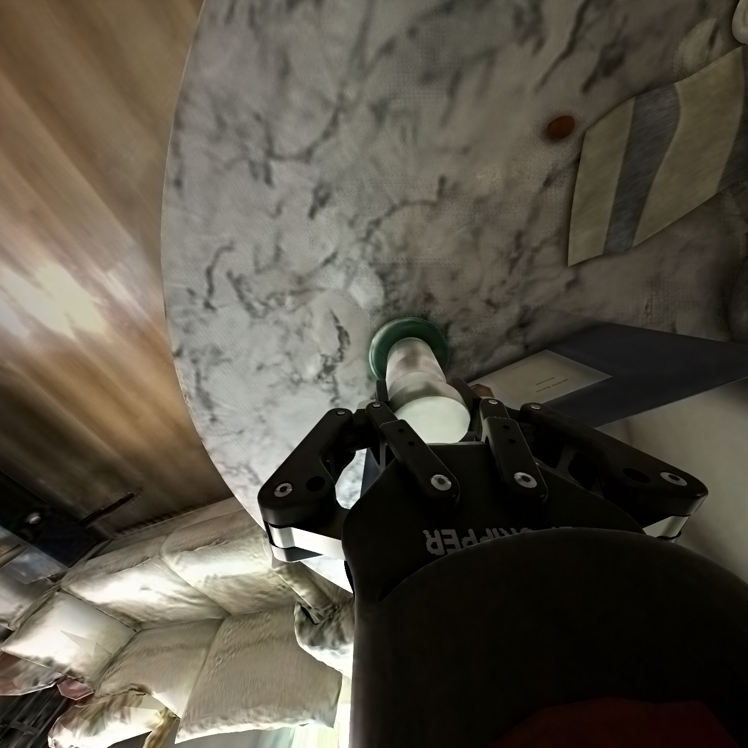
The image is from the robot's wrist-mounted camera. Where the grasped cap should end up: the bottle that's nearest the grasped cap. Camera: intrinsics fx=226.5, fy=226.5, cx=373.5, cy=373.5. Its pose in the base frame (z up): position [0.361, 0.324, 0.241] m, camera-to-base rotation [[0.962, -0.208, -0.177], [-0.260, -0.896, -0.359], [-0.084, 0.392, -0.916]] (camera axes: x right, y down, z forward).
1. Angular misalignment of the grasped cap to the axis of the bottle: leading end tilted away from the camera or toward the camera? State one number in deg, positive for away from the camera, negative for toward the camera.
-11

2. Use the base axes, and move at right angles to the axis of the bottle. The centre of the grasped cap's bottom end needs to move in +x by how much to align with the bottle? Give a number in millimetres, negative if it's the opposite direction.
-2.3

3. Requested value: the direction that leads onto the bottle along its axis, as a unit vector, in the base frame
[0.00, 0.00, -1.00]

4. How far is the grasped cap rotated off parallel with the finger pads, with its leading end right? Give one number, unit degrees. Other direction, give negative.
0

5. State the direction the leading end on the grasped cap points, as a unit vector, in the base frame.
[-0.05, 0.20, -0.98]

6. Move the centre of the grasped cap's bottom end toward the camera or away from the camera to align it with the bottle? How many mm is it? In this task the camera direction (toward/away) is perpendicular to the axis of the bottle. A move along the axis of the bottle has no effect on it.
0.4 mm away
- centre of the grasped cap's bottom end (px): [424, 412]
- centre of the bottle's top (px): [417, 399]
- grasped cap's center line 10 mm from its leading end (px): [427, 423]
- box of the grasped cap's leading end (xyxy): [385, 380, 463, 438]
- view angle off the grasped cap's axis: 45°
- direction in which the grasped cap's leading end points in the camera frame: [-0.02, -0.55, 0.84]
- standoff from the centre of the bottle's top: 17.6 mm
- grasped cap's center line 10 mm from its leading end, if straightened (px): [426, 421]
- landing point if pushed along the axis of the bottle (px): [421, 398]
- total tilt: 12°
